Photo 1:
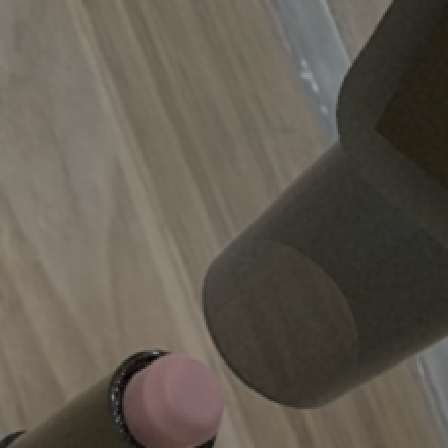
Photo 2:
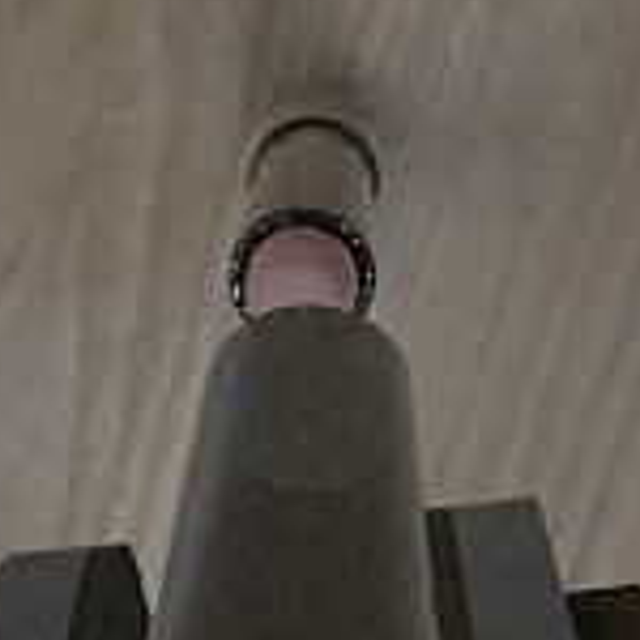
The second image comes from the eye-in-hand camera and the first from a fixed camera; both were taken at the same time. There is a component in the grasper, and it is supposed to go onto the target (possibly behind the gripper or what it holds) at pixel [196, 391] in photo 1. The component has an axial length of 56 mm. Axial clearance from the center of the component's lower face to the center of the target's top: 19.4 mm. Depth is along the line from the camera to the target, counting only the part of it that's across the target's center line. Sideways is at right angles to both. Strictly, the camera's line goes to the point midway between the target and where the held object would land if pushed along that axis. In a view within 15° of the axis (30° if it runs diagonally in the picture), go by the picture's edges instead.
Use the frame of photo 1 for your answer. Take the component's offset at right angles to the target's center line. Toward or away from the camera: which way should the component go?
Away from the camera
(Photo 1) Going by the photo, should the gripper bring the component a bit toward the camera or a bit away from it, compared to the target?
A bit away from the camera, 1.8 mm.
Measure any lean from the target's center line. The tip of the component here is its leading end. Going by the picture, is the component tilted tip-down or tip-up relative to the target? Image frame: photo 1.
tip-down
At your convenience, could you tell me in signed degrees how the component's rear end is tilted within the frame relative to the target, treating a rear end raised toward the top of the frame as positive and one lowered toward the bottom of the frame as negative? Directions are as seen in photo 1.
+4.1°
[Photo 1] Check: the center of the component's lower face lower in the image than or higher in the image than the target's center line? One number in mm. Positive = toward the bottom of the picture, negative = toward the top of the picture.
-1.8
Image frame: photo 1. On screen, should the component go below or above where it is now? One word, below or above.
below
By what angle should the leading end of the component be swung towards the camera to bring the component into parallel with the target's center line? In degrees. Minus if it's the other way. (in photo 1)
0.7
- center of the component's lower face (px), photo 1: [284, 320]
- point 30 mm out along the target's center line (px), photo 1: [383, 284]
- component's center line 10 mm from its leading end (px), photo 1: [351, 270]
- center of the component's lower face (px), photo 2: [309, 401]
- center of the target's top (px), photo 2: [299, 302]
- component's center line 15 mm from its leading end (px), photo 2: [304, 501]
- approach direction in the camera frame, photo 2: [0.01, -0.25, 0.97]
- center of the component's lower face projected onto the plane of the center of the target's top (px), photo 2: [315, 319]
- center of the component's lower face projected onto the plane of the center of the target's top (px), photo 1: [178, 384]
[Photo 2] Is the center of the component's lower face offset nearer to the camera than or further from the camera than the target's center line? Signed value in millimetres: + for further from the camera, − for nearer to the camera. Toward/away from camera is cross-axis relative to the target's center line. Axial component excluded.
1.7
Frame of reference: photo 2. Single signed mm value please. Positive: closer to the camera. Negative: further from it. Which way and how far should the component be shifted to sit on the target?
1.7
